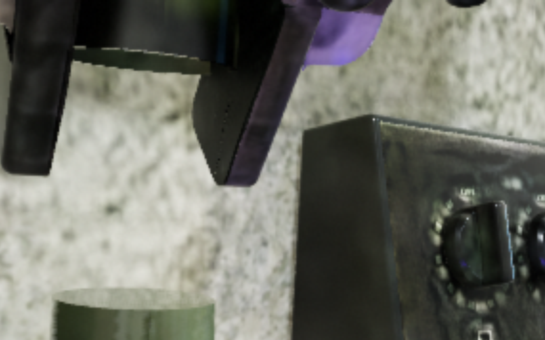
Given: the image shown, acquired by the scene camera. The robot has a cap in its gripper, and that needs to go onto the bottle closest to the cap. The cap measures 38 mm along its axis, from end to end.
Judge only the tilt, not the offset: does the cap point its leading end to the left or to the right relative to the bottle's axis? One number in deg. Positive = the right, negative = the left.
0

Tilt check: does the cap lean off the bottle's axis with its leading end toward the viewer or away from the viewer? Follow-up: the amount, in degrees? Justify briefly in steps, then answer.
If it were straight, the cap would be seen about 97° from end-on
It's seen about 96° from end-on
Its top leans 97 - 96 = 1° toward the viewer, so its leading end points away from the viewer
=> 1° away
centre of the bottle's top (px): [135, 297]
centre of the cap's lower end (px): [143, 62]
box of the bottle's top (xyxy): [51, 287, 215, 310]
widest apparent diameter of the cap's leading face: 195 px
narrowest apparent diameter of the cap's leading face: 21 px
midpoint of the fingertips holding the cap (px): [126, 150]
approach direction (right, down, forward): [-0.07, 0.99, 0.14]
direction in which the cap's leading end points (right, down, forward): [-0.07, 0.98, 0.16]
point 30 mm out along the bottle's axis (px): [140, 120]
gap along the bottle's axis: 39.3 mm
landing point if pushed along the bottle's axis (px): [135, 299]
